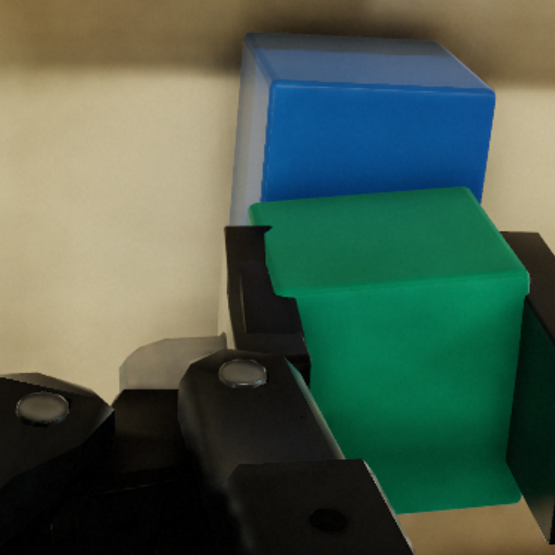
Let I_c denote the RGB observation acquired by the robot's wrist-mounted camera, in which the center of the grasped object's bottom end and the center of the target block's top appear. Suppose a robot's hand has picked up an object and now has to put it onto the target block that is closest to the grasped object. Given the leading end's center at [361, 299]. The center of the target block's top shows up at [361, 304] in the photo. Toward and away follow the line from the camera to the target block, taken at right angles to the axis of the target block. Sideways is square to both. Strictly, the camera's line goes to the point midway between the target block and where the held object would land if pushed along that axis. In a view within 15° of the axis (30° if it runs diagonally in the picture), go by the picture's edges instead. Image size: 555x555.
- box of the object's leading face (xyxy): [247, 185, 470, 408]
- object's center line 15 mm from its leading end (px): [382, 351]
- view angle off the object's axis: 27°
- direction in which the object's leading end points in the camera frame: [-0.08, -0.35, 0.93]
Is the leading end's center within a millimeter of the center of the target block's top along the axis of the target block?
yes
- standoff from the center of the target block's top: 0.7 mm
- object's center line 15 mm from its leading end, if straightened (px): [382, 350]
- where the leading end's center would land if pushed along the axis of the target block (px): [360, 297]
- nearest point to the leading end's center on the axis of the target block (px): [362, 306]
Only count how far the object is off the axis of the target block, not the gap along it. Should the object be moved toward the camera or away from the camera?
away from the camera
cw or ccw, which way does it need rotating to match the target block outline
cw
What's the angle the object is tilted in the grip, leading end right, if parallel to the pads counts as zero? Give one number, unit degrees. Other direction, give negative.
-1
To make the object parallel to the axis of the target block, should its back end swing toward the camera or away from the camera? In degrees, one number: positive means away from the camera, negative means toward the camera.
-1
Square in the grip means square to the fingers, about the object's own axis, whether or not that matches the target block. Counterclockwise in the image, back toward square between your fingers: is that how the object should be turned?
No
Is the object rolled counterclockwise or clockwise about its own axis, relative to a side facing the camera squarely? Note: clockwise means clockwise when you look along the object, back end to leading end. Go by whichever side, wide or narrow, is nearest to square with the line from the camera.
clockwise
